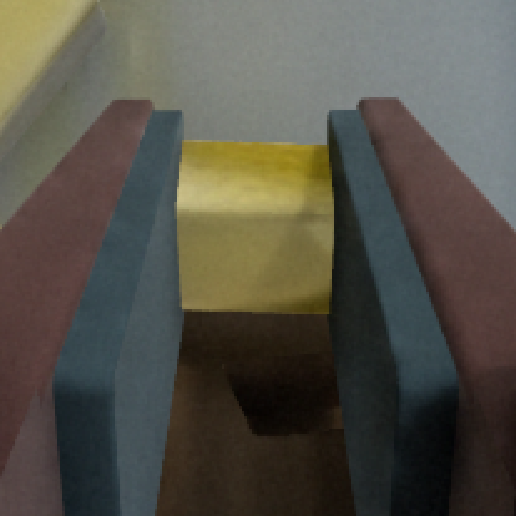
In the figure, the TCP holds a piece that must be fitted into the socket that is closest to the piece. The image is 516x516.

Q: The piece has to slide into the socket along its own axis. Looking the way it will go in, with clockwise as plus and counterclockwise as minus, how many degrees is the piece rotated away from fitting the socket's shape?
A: +15°

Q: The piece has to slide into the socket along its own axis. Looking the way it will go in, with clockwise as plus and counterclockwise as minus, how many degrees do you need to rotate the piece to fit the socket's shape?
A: -15°

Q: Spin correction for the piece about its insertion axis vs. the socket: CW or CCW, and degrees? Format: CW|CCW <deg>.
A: CCW 15

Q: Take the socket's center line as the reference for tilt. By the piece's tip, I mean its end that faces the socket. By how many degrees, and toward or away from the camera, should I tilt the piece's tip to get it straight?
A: 12 degrees, toward the camera.

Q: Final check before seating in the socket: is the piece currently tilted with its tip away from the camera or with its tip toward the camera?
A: It is tilted with its tip 12° away from the camera.

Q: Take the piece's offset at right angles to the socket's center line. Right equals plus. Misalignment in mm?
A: -10.0 mm

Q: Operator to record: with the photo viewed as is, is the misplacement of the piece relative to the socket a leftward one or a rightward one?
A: Leftward

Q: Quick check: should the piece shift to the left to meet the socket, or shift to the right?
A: It should shift to the right.

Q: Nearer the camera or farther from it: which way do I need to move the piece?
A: Nearer the camera.

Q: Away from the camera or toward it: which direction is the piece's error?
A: Away from the camera.
